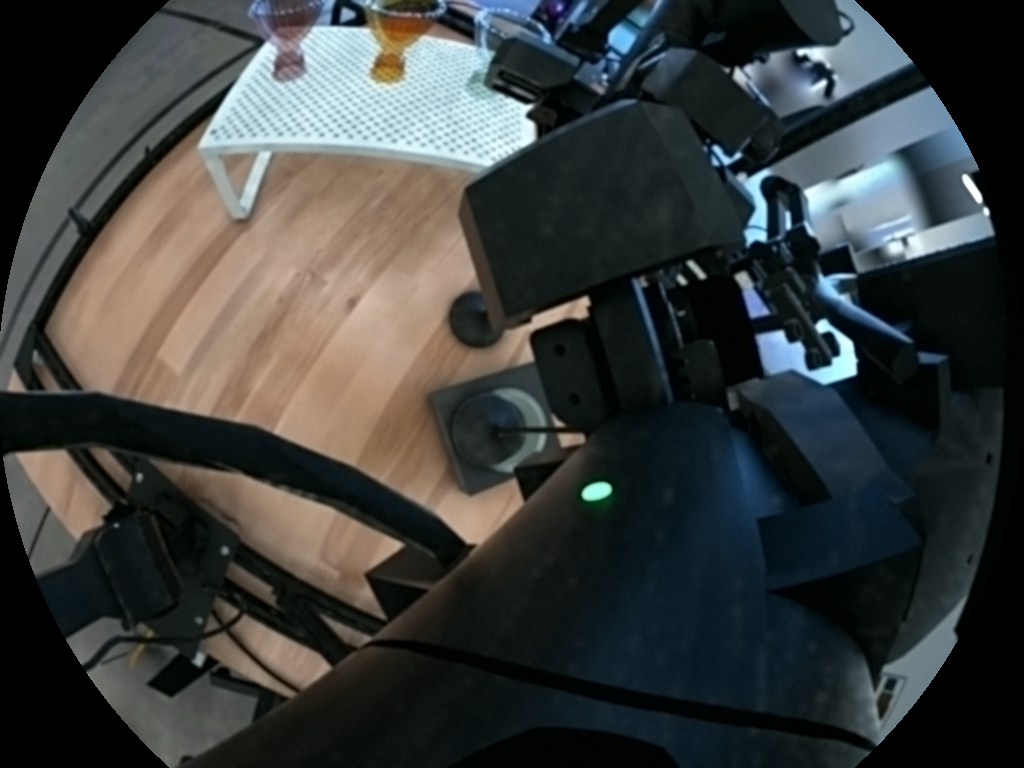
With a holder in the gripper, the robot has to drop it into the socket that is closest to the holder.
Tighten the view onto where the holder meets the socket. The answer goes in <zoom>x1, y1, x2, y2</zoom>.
<zoom>390, 280, 670, 560</zoom>
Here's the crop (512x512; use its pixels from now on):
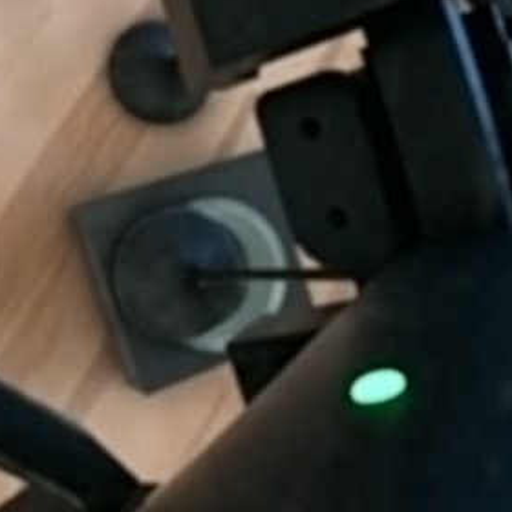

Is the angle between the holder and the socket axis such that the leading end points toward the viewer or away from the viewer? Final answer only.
Toward

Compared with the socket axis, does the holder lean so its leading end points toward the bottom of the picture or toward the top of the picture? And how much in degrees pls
Down, 0.4 degrees

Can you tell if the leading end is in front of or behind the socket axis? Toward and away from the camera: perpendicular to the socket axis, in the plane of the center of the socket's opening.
In front

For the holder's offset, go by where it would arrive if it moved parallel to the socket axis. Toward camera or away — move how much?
26.6 mm away from the camera.

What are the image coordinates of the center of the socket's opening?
(218, 274)

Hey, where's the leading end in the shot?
(178, 274)

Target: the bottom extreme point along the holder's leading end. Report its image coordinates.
(177, 340)

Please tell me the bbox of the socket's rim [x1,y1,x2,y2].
[156, 209, 275, 338]

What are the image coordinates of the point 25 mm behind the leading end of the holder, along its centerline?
(198, 274)

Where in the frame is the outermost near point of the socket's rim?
(156, 272)

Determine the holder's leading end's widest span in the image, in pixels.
132 px

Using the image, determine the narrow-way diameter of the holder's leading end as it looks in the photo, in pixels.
122 px

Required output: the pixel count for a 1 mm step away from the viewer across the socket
1.7

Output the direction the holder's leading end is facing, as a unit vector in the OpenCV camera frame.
[-0.44, 0.11, 0.89]

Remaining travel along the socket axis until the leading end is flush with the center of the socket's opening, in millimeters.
Can't tell exactly from this far: probably 4 to 41 mm. A closer look would help.

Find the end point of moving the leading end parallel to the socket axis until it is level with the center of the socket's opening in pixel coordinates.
(172, 274)
